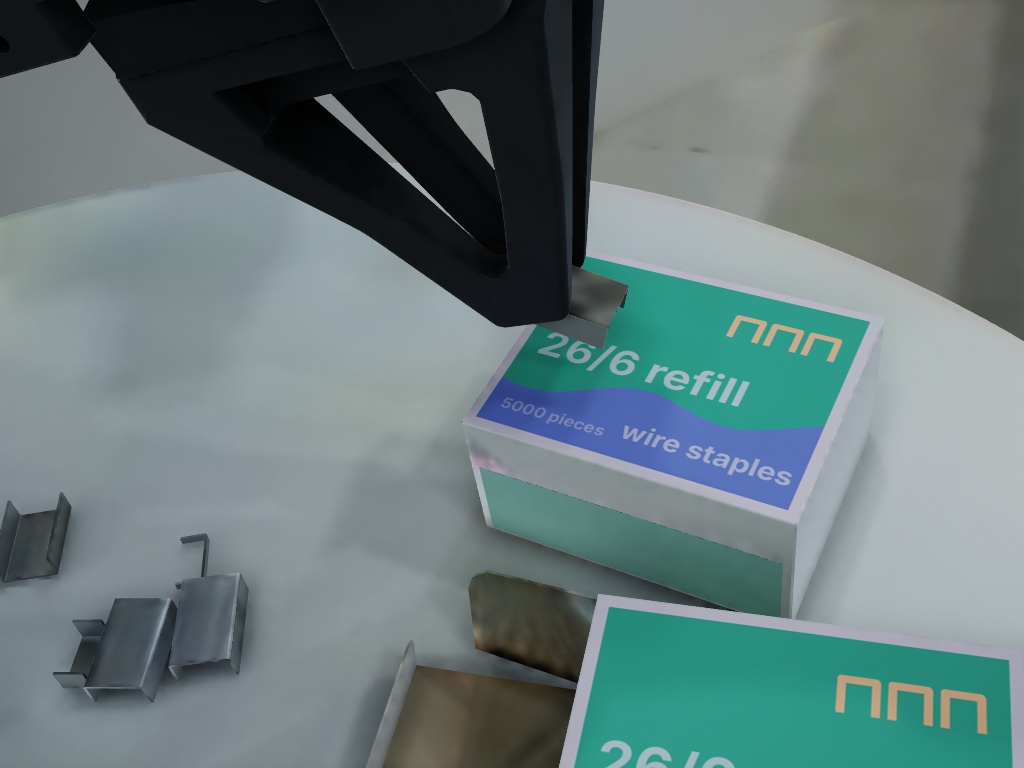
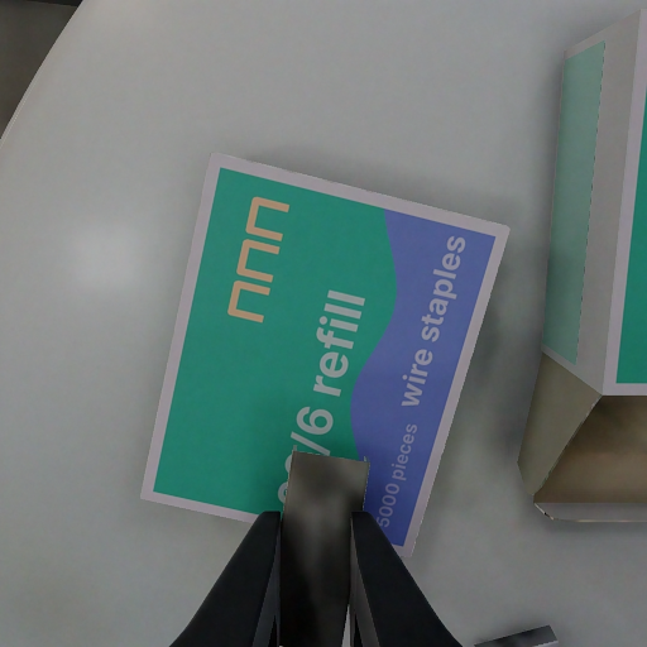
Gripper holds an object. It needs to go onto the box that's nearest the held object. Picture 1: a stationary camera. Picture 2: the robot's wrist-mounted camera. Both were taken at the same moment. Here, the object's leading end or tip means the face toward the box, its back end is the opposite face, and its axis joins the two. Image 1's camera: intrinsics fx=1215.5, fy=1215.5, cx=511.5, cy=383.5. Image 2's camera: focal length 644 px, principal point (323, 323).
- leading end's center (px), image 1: (538, 300)
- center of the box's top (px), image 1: (674, 368)
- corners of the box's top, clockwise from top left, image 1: (578, 246), (886, 316), (797, 525), (458, 421)
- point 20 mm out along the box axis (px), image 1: (670, 291)
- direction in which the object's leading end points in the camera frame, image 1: [-0.11, 0.65, 0.76]
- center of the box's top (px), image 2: (317, 369)
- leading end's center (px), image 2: (316, 540)
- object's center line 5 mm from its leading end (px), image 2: (316, 550)
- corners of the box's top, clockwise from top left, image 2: (209, 149), (513, 226), (411, 560), (137, 500)
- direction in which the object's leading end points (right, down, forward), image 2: [-0.01, 0.04, 1.00]
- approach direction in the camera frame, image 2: [-0.01, -0.21, 0.98]
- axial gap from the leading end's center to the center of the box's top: 15.6 mm
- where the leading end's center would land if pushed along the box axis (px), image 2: (316, 496)
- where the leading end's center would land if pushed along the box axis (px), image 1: (548, 358)

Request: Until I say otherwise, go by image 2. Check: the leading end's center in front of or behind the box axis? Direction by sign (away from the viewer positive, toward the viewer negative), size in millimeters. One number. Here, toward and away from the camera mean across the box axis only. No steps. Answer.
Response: 24.9

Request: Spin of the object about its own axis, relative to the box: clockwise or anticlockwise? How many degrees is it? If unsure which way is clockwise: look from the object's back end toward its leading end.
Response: anticlockwise, 4.8 degrees

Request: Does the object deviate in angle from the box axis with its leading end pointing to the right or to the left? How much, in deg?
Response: right, 0.2 degrees

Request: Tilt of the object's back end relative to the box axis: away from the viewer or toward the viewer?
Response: toward

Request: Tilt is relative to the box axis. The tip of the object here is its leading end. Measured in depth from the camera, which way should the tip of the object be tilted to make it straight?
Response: Toward the camera

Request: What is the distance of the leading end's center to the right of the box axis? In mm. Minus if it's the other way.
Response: -0.2

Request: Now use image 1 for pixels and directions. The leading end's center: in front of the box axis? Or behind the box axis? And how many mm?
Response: behind, 6.4 mm

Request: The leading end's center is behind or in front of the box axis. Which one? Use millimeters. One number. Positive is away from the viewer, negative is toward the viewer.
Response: 6.4

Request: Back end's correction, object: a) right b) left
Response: b

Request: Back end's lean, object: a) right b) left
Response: a
